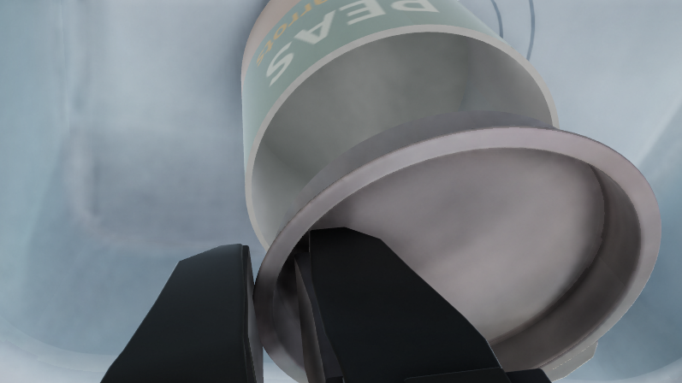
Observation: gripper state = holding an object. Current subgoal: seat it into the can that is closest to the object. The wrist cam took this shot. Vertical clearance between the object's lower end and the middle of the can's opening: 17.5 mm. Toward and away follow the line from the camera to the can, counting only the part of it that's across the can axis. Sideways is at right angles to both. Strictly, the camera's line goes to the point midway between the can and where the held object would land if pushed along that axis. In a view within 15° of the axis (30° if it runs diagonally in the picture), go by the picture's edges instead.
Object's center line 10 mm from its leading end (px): (452, 300)
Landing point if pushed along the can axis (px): (411, 204)
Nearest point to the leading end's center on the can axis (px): (427, 241)
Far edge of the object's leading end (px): (475, 343)

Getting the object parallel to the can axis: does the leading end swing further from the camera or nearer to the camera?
Further
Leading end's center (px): (436, 259)

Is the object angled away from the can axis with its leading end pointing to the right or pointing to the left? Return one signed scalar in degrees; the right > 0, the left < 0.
3

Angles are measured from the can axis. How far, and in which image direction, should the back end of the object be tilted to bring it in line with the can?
3° to the right
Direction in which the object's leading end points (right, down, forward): [-0.10, -0.68, 0.73]

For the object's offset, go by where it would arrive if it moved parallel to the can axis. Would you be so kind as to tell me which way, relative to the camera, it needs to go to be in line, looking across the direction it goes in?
Toward the camera
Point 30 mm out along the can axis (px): (450, 290)
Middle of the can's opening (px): (403, 187)
